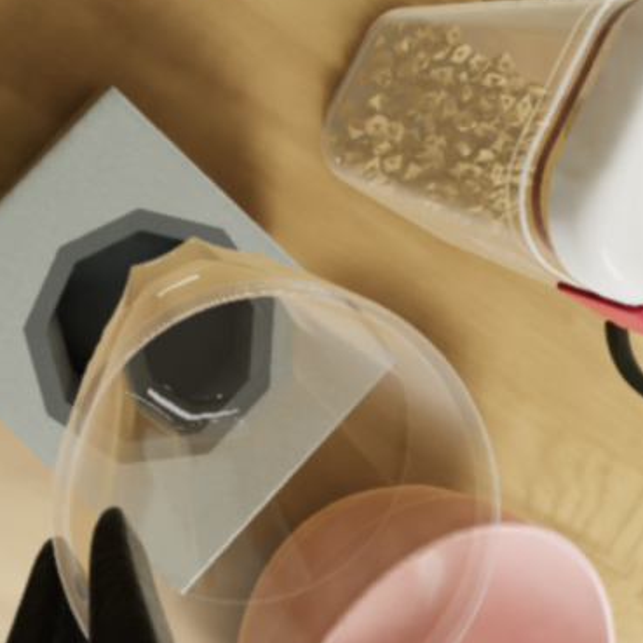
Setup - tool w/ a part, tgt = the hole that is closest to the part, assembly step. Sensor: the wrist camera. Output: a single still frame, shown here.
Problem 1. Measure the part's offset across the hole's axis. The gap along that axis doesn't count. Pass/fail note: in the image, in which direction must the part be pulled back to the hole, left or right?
Left

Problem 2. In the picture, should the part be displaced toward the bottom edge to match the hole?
Yes

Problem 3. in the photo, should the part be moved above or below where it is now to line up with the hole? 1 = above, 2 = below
2
